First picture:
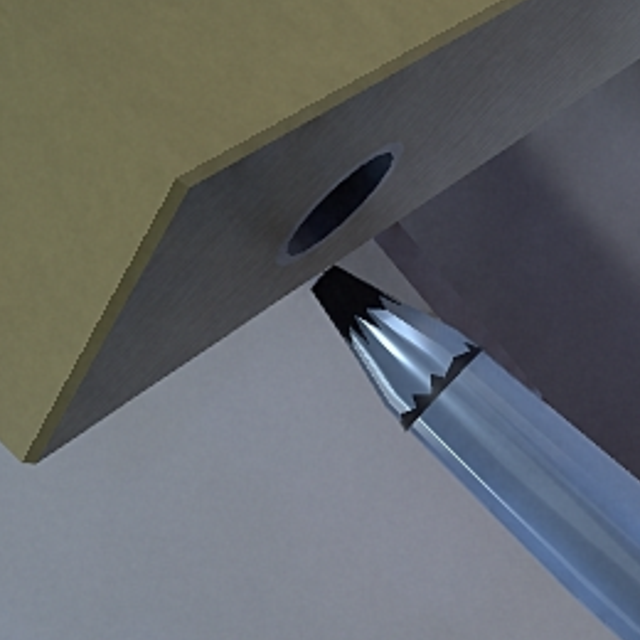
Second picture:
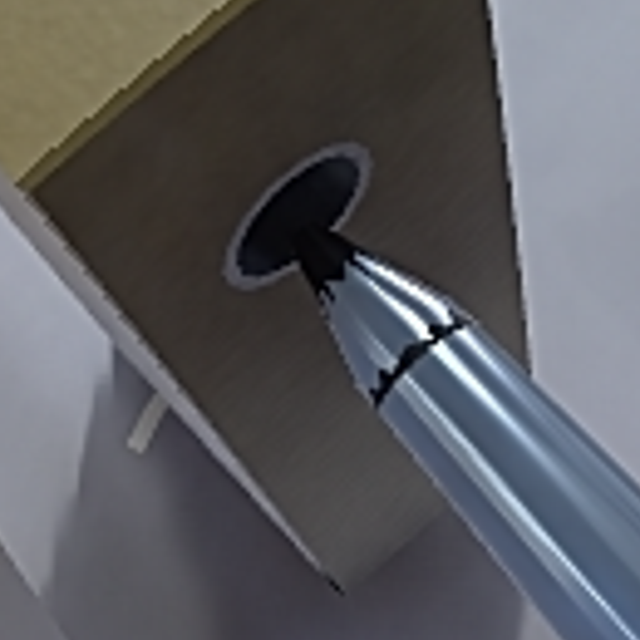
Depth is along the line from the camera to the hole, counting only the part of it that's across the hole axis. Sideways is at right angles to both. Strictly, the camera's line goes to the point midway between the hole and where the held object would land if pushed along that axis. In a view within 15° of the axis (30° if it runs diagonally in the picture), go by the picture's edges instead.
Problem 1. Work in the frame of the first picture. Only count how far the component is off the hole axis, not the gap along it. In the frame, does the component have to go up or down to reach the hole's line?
It has to go up in the frame.
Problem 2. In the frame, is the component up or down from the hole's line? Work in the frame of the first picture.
It's down from the line in the frame.
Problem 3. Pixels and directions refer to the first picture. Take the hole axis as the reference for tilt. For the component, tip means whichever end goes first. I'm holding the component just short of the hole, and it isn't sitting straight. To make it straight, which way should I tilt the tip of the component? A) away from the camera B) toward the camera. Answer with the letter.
A
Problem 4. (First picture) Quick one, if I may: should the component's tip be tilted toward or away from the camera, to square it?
Away
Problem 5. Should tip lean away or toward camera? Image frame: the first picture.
away
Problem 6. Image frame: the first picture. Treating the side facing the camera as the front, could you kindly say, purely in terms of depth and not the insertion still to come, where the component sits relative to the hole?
In front of it
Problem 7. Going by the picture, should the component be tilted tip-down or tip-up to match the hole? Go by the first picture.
tip-up
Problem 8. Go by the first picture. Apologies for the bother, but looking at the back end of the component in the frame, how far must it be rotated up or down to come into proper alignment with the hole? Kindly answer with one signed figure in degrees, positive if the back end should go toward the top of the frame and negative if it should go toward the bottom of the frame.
-2°
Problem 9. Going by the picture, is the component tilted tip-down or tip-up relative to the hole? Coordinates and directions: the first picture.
tip-down
